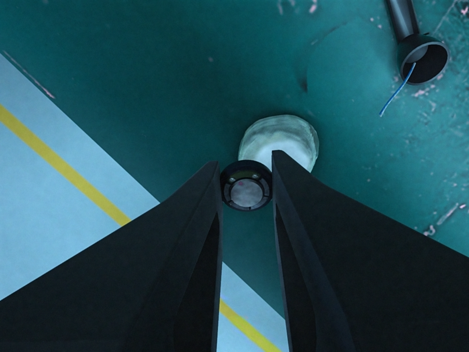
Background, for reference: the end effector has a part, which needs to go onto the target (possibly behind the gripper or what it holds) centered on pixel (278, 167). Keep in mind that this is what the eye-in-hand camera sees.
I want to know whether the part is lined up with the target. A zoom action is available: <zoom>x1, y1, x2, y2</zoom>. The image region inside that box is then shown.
<zoom>140, 50, 350, 260</zoom>
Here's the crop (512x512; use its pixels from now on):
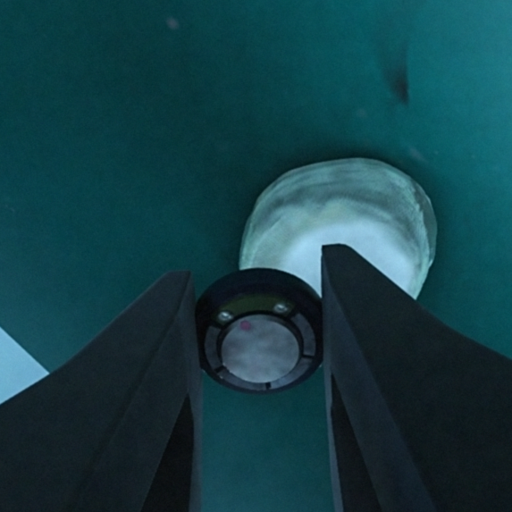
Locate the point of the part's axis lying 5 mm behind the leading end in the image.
[260, 352]
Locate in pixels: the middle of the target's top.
[338, 287]
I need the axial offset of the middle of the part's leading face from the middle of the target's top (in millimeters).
14.9
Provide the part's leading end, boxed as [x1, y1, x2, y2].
[190, 266, 329, 381]
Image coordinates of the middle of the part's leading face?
[259, 326]
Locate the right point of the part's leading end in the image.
[329, 321]
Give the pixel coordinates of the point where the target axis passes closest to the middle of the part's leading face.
[346, 350]
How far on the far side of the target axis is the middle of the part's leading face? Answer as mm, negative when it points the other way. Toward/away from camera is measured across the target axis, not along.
-4.0
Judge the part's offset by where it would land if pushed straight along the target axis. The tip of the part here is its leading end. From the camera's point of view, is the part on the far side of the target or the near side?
The near side
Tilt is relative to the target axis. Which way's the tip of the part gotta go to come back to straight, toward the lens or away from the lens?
Away
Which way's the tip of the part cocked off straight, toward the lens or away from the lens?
Toward
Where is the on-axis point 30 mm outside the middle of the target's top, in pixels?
[357, 429]
